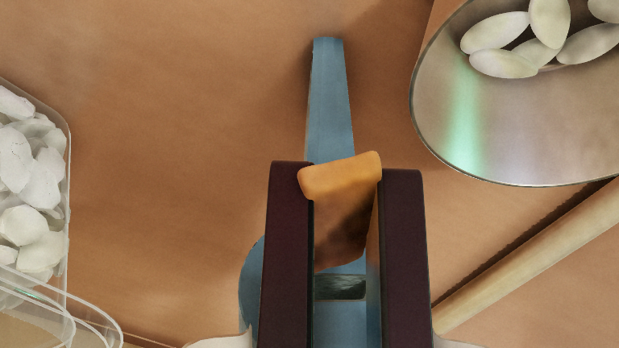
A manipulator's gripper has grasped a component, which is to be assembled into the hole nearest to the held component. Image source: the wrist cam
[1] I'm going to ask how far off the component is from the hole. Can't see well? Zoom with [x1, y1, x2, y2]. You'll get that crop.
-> [160, 58, 450, 348]
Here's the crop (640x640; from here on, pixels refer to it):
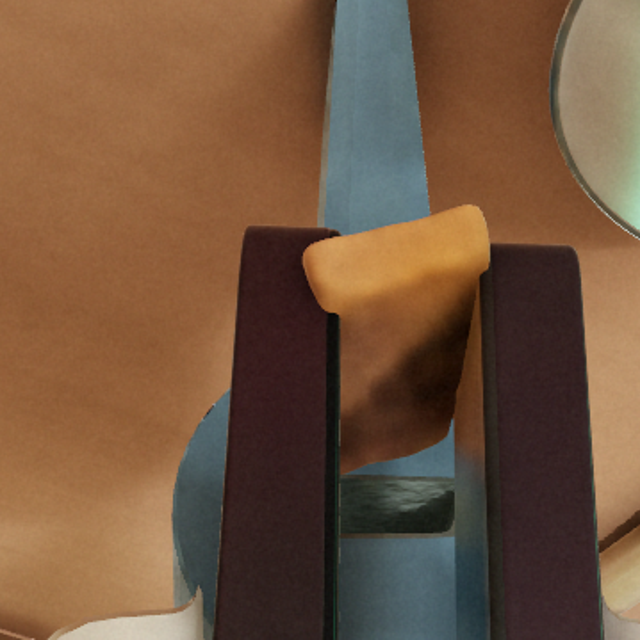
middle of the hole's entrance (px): (386, 507)
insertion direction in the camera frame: [-0.07, 0.61, 0.79]
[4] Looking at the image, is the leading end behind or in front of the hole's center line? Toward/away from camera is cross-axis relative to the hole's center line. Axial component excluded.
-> in front
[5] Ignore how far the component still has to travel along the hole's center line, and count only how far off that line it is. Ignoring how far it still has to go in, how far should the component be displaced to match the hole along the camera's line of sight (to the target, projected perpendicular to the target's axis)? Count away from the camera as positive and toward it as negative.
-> +2.4 mm
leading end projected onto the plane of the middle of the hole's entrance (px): (362, 527)
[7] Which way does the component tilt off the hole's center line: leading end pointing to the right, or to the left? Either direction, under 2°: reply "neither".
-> neither
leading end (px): (375, 448)
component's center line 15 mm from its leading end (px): (388, 355)
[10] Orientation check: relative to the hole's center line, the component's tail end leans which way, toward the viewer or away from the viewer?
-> toward
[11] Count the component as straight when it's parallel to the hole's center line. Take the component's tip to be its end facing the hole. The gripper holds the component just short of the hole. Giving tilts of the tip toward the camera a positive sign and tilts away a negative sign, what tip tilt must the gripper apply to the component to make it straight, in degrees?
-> +4°
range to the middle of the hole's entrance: 14.3 cm
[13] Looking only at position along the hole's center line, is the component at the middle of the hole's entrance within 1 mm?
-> no
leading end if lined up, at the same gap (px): (401, 427)
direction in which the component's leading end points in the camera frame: [-0.04, 0.55, 0.83]
